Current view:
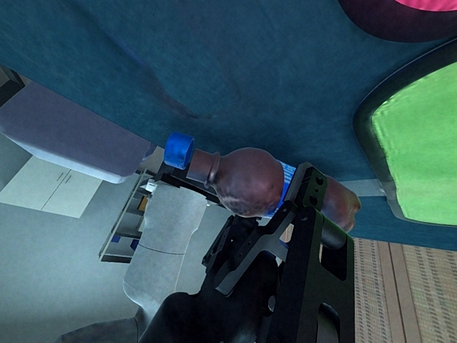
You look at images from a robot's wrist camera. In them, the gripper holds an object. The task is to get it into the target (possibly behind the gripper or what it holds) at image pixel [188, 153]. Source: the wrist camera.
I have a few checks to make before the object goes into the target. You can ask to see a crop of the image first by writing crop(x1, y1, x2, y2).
crop(150, 110, 310, 270)
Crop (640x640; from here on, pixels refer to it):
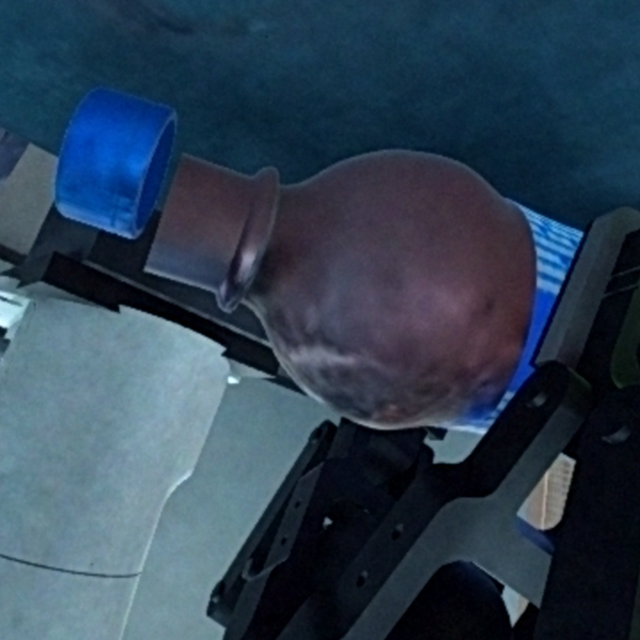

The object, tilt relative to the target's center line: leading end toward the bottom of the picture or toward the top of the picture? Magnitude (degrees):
0°

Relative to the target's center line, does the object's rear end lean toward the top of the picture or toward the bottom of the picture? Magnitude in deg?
0°

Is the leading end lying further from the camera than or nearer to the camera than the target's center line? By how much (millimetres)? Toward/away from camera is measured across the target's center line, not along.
Can't tell exactly from this view: somewhere between 12.0 mm nearer and 1.0 mm nearer. I'd look again from closer, or from another side.

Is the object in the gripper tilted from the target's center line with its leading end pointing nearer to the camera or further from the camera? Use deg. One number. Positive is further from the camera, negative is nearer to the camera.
-5
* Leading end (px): (161, 210)
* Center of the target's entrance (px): (155, 174)
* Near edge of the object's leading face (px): (158, 212)
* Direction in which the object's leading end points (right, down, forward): [-0.92, -0.31, -0.23]
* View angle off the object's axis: 88°
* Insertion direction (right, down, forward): [-0.94, -0.31, -0.14]
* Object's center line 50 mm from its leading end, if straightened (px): (388, 284)
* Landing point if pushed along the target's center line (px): (138, 203)
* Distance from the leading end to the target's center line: 12.5 mm
